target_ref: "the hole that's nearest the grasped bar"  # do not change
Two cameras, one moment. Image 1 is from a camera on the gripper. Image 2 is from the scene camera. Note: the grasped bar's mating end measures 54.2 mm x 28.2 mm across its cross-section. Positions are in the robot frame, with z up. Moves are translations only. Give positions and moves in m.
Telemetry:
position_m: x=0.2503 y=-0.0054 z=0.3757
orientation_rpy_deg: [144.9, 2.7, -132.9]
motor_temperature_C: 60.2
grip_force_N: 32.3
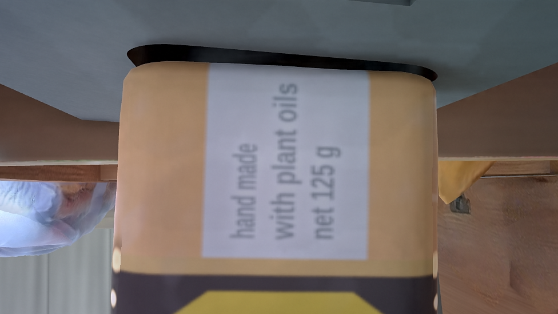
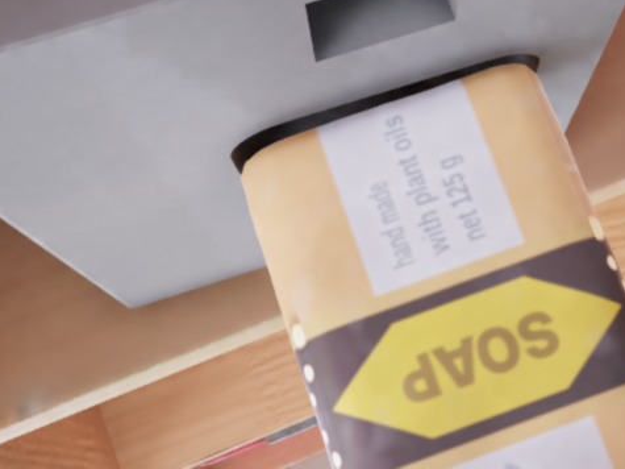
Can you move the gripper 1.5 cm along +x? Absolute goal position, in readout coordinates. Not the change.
x=0.2653 y=-0.0054 z=0.3757
